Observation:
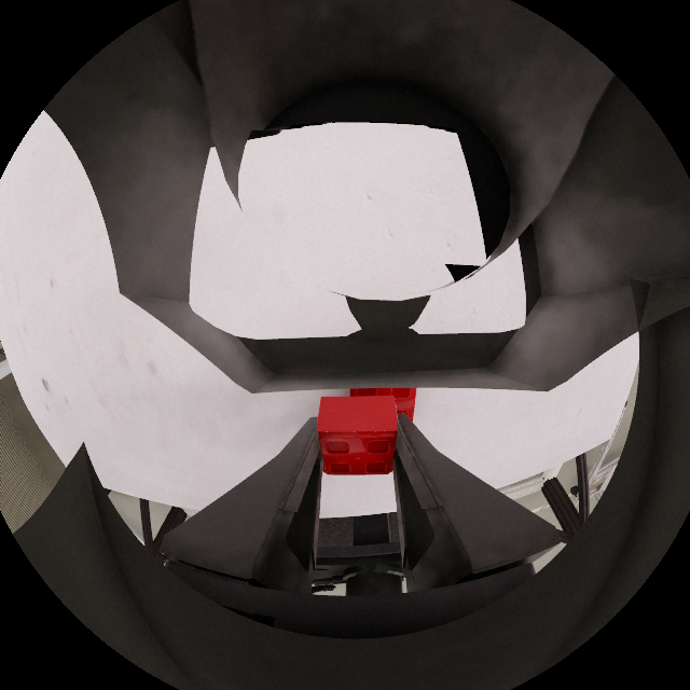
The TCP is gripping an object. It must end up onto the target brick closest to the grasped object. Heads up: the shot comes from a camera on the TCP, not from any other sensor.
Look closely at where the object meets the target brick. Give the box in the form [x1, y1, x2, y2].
[250, 340, 460, 550]
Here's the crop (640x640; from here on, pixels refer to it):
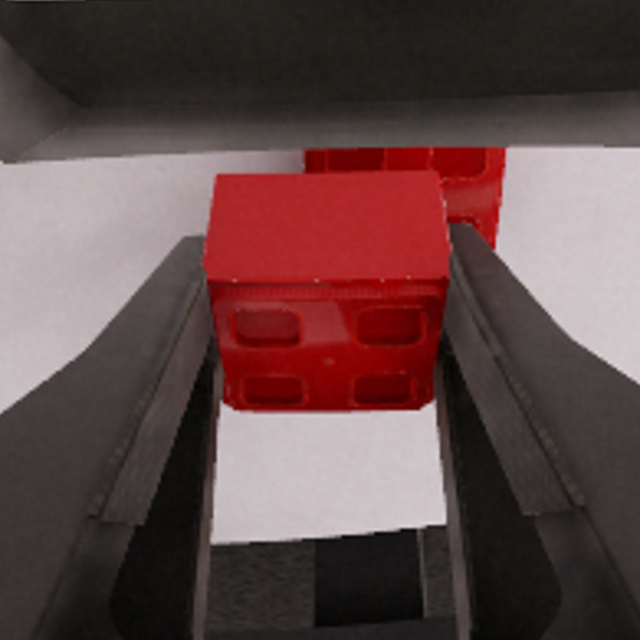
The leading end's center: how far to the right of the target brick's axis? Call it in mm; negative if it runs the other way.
-12.4
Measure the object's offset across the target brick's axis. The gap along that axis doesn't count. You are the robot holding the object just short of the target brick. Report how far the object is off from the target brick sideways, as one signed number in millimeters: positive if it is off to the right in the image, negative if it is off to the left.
-12.4 mm
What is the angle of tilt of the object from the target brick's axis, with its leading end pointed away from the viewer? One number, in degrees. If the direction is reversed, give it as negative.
-10
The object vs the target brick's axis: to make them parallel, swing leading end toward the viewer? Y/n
no
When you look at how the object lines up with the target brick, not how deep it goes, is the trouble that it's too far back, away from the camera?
Yes
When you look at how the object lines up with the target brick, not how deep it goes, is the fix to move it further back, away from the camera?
No
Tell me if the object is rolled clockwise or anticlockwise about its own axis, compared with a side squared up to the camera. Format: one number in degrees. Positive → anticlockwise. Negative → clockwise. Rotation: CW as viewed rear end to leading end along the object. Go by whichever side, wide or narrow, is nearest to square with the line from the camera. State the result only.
0
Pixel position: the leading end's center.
[327, 246]
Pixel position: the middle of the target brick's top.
[406, 200]
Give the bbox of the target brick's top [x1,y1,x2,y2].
[310, 115, 505, 273]
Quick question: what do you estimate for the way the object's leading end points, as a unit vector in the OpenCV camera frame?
[0.03, -0.53, 0.84]
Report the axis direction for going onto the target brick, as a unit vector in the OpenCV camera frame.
[0.04, -0.37, 0.93]
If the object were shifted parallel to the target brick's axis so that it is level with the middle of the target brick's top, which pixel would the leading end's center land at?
[327, 225]
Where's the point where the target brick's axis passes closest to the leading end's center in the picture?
[409, 220]
